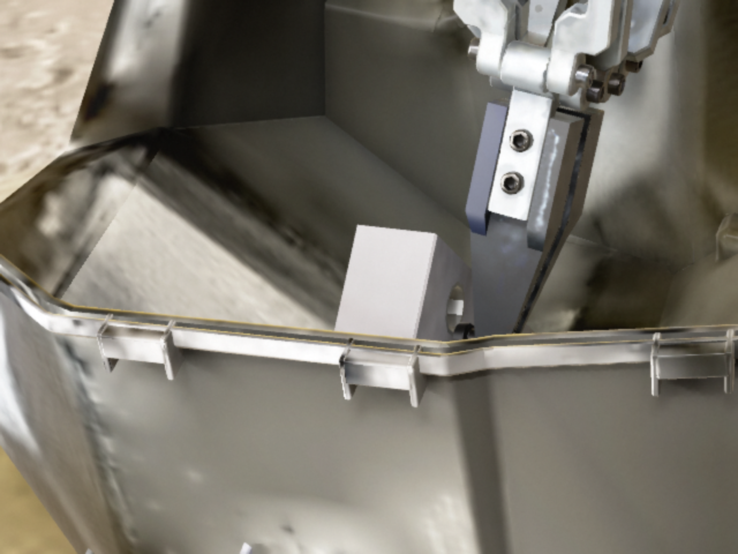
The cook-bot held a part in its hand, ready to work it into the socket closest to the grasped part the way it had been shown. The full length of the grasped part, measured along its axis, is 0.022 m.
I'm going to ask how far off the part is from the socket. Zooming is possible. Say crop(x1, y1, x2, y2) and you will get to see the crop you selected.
crop(350, 260, 530, 440)
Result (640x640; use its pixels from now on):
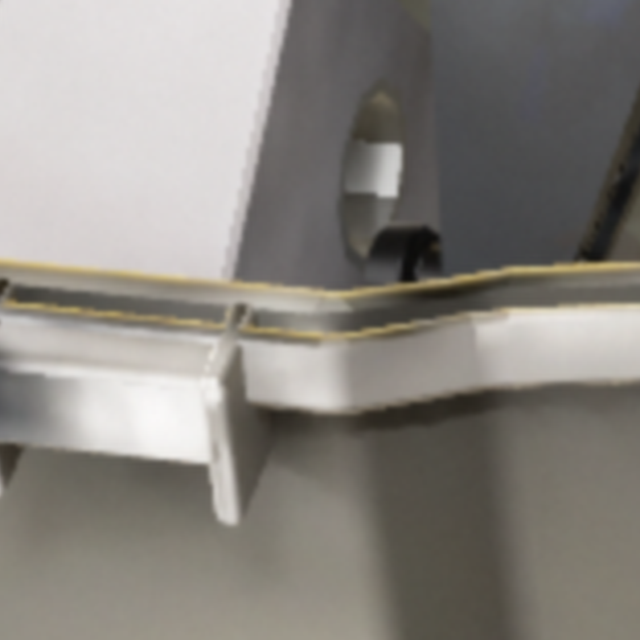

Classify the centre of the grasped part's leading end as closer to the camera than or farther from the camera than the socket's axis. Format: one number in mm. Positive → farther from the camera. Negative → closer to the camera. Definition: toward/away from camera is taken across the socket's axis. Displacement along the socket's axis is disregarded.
1.6

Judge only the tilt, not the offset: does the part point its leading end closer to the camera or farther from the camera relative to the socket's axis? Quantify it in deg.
Farther, 6°

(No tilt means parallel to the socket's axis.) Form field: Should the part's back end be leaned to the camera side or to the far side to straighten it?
The back end should be leaned 6° to the far side.
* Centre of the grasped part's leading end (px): (385, 272)
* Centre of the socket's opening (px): (373, 174)
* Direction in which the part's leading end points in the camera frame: [-0.88, -0.12, 0.46]
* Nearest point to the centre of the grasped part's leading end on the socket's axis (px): (389, 176)
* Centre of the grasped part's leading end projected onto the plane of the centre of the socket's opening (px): (369, 270)
